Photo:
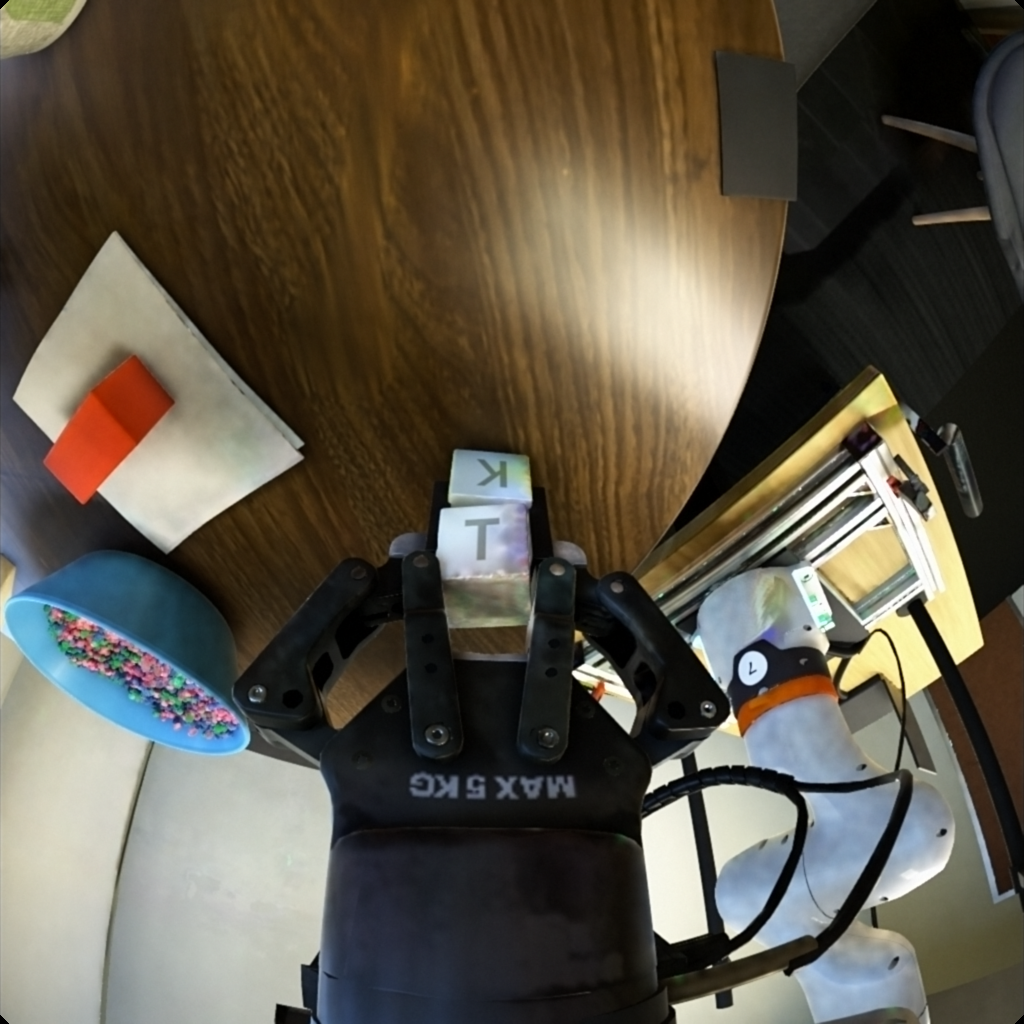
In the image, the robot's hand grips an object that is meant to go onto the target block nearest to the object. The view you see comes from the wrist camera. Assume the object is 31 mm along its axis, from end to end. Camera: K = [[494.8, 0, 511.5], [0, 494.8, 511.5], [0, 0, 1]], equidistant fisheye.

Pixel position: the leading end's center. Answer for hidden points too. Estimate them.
(487, 533)
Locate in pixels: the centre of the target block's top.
(487, 528)
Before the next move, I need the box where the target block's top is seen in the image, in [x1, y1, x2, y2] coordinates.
[445, 494, 533, 557]
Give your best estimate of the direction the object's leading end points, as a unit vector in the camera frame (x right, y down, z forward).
[-0.01, -0.72, 0.70]
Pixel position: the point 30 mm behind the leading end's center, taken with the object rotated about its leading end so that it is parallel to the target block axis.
(485, 598)
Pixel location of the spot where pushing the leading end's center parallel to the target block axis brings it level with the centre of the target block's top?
(487, 527)
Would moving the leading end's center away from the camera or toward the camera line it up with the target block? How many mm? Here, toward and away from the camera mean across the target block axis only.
away, 0.2 mm
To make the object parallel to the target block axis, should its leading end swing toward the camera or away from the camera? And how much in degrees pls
away, 4°
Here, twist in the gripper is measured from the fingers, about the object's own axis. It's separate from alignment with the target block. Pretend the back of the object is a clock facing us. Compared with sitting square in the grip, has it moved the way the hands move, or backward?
It has moved backward, 10°.
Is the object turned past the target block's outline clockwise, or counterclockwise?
counterclockwise
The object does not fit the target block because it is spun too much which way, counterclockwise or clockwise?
counterclockwise
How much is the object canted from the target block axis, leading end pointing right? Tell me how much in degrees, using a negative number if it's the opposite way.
0
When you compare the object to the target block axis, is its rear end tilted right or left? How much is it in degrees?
0°
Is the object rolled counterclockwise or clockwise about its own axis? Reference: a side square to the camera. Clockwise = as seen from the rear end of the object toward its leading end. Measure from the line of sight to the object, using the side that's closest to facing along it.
counterclockwise
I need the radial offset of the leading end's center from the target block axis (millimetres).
0.2 mm
